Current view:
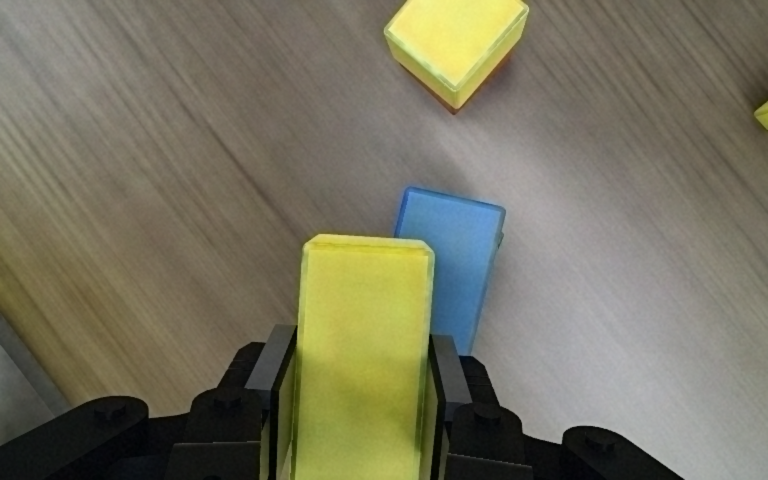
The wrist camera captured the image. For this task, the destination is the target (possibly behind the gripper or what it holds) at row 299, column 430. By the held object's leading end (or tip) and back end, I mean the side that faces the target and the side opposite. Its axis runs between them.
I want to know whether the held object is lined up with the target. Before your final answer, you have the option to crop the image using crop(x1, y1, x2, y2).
crop(140, 60, 560, 480)
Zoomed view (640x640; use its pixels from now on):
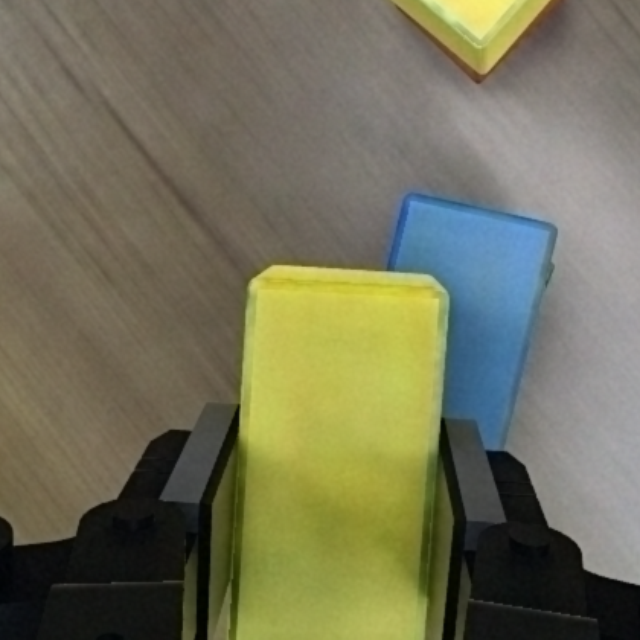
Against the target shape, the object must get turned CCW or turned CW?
CW
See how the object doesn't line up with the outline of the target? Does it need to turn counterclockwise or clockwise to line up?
clockwise
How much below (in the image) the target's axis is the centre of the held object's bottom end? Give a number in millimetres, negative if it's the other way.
12
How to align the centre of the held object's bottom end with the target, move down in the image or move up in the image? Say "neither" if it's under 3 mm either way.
up
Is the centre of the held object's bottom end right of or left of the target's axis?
left
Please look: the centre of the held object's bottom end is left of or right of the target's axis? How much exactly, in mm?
17 mm left
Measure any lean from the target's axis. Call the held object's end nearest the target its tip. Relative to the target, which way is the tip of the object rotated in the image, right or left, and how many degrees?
Left, 8 degrees
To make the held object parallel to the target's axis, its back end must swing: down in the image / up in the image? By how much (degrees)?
1° up
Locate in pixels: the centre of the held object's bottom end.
(339,444)
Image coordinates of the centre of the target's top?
(442,364)
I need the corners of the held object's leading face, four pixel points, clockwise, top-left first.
(266,263), (436,274), (410,620), (245,610)
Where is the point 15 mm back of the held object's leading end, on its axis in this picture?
(338,467)
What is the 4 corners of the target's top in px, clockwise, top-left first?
(400,190), (558,225), (484,538), (331,498)
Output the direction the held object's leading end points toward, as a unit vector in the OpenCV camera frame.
[-0.01, -0.07, 1.00]
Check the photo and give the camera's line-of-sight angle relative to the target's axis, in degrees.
8
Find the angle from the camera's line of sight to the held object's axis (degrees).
14
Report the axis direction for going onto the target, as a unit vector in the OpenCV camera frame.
[0.13, -0.04, 0.99]
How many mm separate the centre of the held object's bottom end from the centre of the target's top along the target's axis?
Unclear when looking along the axis: probably 7 to 26 mm. A side view would settle it.
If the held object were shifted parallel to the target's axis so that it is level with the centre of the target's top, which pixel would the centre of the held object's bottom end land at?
(352,427)
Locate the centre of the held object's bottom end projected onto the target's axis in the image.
(437,376)
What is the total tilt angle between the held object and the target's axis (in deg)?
8
